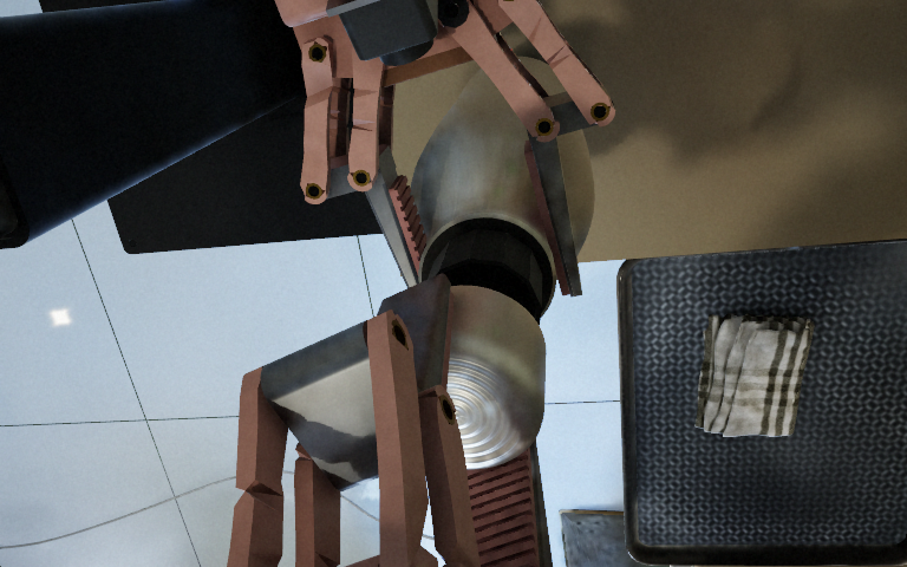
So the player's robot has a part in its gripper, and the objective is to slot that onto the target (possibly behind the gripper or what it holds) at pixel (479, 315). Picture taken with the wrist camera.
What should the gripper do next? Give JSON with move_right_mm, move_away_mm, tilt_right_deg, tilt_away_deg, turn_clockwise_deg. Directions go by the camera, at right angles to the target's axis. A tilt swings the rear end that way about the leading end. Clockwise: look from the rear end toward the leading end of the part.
{"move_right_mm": 0.3, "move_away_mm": -1.8, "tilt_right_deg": 3, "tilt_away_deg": -9, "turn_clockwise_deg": 0}
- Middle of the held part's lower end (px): [472, 346]
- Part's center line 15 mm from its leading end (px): [464, 378]
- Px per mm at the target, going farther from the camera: 2.7
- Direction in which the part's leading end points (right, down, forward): [0.19, -0.53, 0.82]
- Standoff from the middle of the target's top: 18 mm
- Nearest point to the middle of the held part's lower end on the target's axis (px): [474, 341]
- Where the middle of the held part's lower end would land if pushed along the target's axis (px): [477, 319]
